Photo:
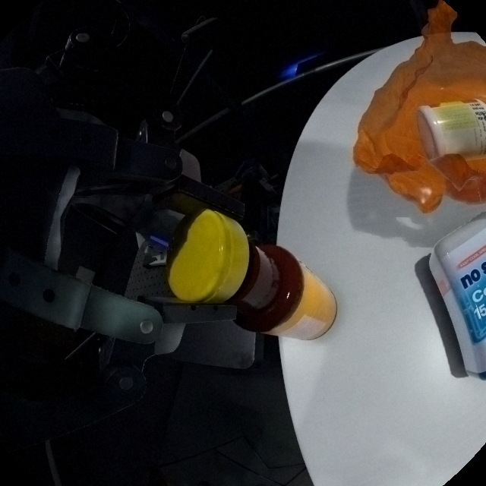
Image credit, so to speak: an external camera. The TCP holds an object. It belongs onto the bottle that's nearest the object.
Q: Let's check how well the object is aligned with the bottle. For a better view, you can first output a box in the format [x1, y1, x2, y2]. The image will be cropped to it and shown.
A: [140, 210, 290, 360]
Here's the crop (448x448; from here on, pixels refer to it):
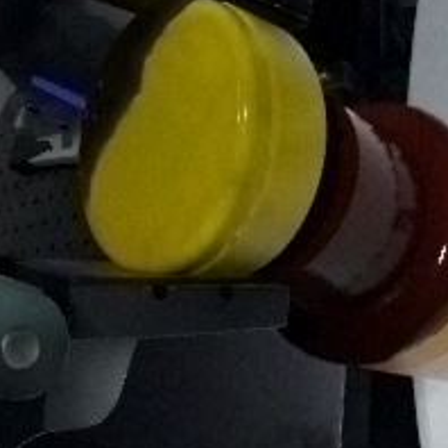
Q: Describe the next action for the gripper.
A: Tilt the object's tail end 13° toward the top of the picture and 4° further from the camera, pivoting on its leading end. Move the object 4 mm nearer to the camera. Then guide it straight on.
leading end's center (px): [224, 147]
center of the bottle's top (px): [271, 181]
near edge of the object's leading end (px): [315, 193]
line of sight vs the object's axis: 49°
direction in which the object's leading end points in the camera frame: [0.64, 0.20, 0.74]
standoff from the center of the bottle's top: 8 mm
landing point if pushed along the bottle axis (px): [258, 166]
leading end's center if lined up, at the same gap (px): [236, 163]
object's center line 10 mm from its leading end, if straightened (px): [176, 120]
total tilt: 13°
